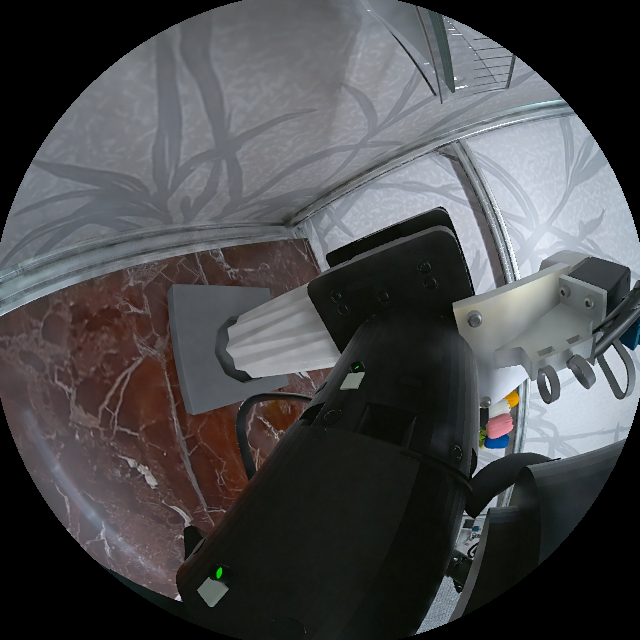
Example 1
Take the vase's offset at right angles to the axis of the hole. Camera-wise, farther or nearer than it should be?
Farther

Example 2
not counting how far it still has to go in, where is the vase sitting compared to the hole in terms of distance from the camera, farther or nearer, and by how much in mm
farther, 8.6 mm
